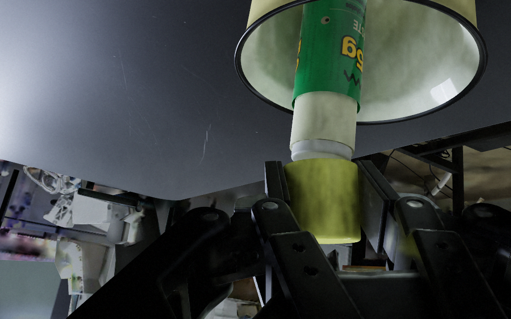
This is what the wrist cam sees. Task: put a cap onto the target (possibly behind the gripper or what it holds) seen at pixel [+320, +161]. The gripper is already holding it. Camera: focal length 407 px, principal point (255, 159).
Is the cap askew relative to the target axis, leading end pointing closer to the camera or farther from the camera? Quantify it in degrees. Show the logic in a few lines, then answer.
If it were straight, the cap would be seen about 72° from end-on
It's seen about 76° from end-on
Its rear end leans 76 - 72 = 4° farther from the camera, so its leading end points closer to the camera
So: Closer, 4°

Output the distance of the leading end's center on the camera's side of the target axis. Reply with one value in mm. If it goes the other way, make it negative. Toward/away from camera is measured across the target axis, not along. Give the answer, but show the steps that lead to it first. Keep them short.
Leading end at (319, 167), target at (320, 161)
Gap along the axis ≈ 3.5 mm
Pushed straight on, it lands at (320, 159)
Its miss has a component of 1.9 px closer to the camera
Scale that way ≈ 0.77 px/mm
Offset = 1.9 / 0.77 = 2.5 mm
So: +2.5
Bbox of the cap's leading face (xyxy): [282, 157, 357, 176]
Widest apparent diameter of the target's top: 60 px
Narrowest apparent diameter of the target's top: 19 px
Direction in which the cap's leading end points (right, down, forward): [0.01, -0.96, 0.27]
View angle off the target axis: 71°
